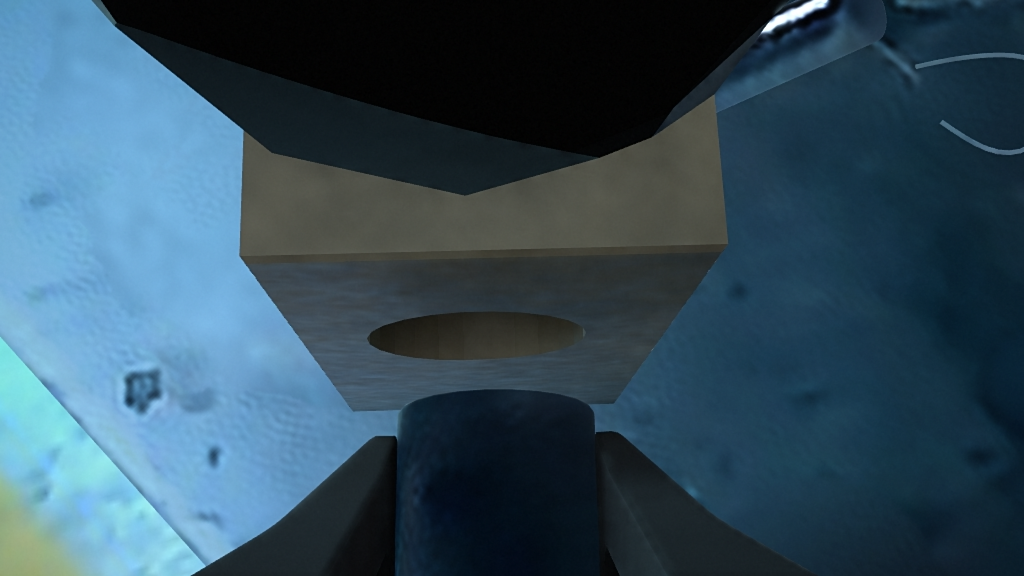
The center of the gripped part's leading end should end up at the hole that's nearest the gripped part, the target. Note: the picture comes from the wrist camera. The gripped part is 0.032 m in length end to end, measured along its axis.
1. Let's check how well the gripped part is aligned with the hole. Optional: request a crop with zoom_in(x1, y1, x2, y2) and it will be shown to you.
zoom_in(190, 26, 740, 576)
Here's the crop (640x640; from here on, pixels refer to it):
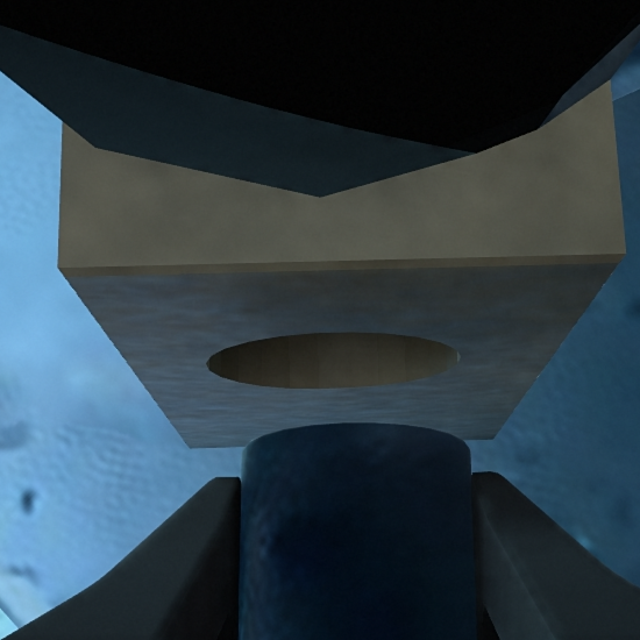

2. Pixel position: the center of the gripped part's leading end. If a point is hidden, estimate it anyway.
[356, 448]

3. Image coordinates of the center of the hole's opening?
[333, 363]

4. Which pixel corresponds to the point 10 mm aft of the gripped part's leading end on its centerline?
[356, 544]

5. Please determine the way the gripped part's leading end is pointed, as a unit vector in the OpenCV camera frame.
[-0.01, -0.94, 0.33]

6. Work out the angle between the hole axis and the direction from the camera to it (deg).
77.2

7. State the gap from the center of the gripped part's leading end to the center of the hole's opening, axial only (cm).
1.1

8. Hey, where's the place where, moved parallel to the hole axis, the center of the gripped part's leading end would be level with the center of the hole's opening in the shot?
[353, 347]

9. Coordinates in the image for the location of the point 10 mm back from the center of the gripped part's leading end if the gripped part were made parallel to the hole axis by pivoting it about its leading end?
[359, 544]

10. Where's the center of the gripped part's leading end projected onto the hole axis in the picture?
[336, 460]

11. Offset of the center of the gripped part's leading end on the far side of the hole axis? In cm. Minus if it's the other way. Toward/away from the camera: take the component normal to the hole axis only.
-0.8

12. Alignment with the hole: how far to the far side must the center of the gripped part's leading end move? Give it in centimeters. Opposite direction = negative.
0.8

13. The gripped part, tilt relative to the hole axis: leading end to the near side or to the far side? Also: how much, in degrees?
4.0 degrees to the far side

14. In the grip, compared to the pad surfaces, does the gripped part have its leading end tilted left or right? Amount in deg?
0.2 degrees right

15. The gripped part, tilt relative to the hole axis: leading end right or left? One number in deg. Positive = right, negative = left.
1.4

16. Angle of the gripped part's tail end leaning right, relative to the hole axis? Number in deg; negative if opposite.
-1.4
